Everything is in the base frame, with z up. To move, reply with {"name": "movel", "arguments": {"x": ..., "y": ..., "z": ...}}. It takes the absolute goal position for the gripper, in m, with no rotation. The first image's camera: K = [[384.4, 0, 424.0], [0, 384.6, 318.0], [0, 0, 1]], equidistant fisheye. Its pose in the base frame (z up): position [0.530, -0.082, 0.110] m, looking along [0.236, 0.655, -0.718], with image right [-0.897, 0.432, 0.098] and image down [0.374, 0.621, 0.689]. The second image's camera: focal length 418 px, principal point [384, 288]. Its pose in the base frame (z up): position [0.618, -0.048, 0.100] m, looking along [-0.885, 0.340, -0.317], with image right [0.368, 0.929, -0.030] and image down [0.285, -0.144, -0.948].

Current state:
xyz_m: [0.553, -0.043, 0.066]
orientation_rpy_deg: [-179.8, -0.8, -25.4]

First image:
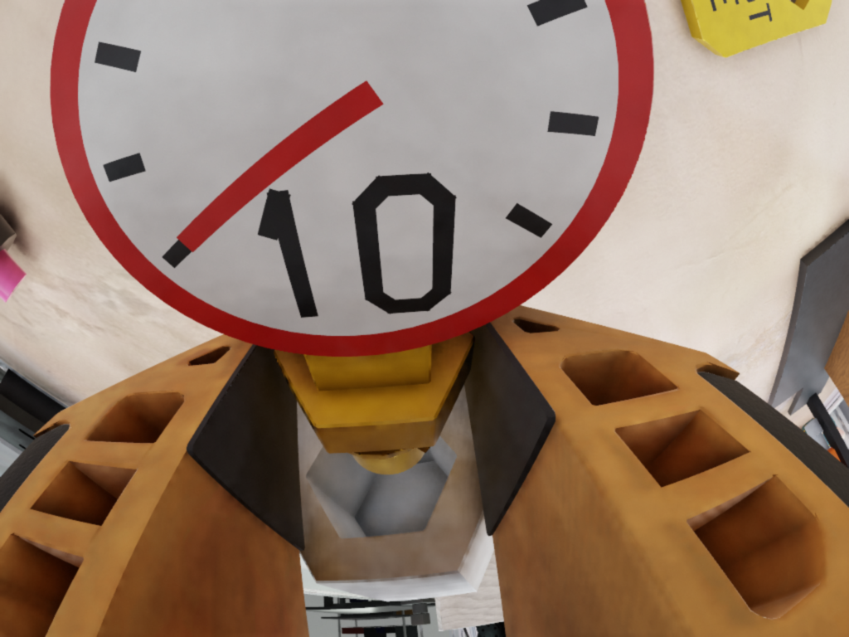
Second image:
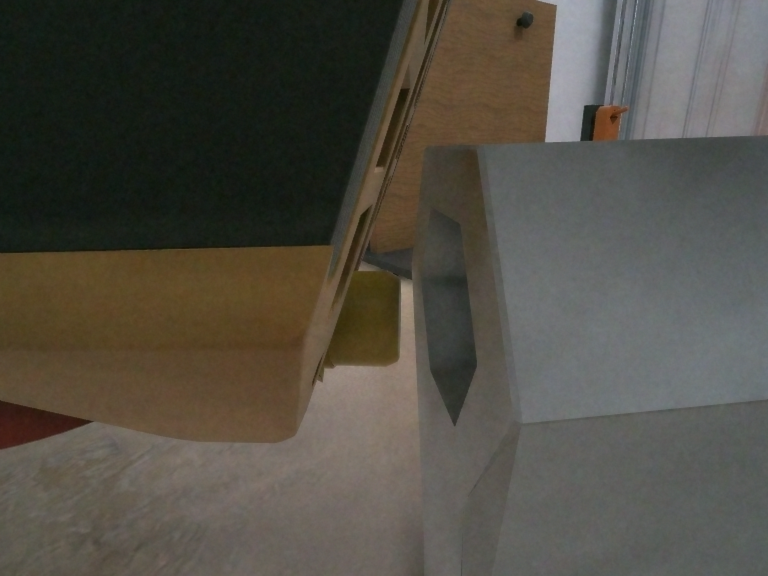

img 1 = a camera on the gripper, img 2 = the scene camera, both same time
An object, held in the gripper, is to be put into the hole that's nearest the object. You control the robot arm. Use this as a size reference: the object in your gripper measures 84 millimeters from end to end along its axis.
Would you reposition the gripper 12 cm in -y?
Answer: {"name": "movel", "arguments": {"x": 0.553, "y": -0.163, "z": 0.066}}
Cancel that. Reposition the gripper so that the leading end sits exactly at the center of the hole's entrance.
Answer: {"name": "movel", "arguments": {"x": 0.558, "y": -0.038, "z": 0.068}}
